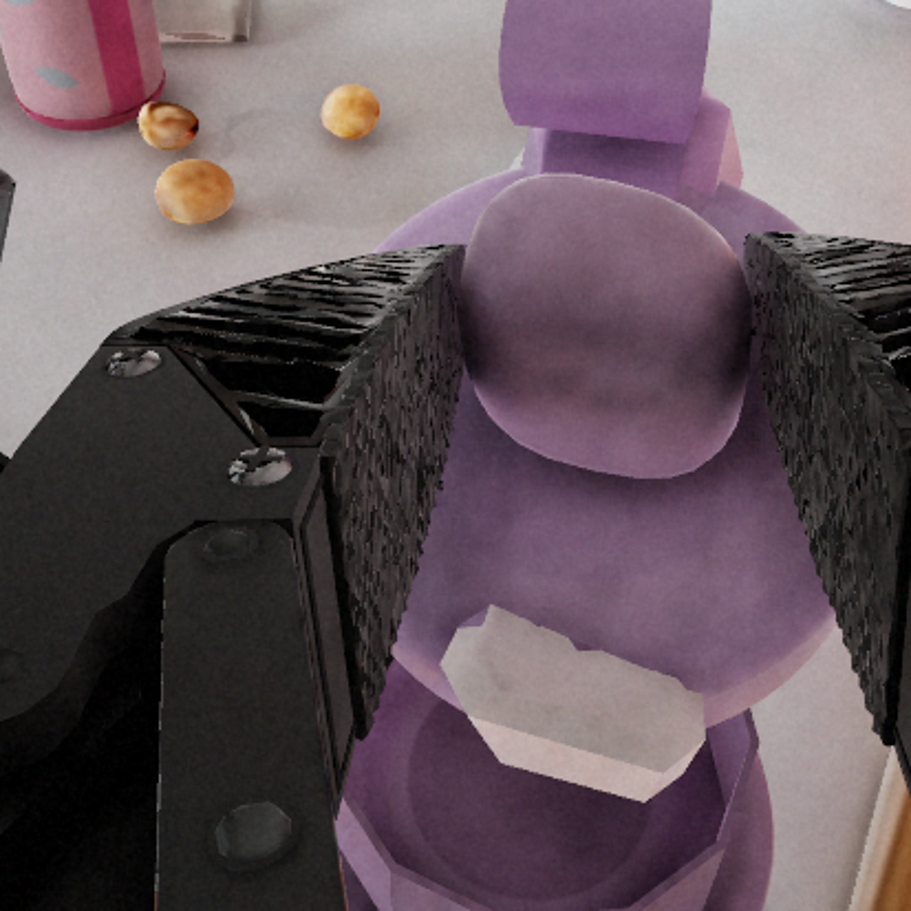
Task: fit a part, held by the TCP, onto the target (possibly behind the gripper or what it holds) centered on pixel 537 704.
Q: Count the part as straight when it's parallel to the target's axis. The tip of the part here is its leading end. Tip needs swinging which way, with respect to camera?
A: Toward the camera.
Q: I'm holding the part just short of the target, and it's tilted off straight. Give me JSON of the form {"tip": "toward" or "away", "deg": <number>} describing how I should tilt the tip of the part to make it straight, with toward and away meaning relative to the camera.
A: {"tip": "toward", "deg": 19}
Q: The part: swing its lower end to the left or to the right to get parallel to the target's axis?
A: left
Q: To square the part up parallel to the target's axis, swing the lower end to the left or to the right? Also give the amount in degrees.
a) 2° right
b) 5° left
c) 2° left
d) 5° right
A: b
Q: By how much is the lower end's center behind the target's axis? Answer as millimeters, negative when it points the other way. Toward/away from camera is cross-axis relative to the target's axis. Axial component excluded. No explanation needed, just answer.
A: +13.8
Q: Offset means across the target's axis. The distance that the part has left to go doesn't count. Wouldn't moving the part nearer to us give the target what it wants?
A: Yes
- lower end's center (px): (593, 470)
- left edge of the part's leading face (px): (335, 444)
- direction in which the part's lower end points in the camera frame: [0.13, 0.46, 0.88]
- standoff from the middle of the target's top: 45.6 mm
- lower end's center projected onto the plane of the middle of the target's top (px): (571, 638)
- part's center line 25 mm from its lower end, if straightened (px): (610, 351)
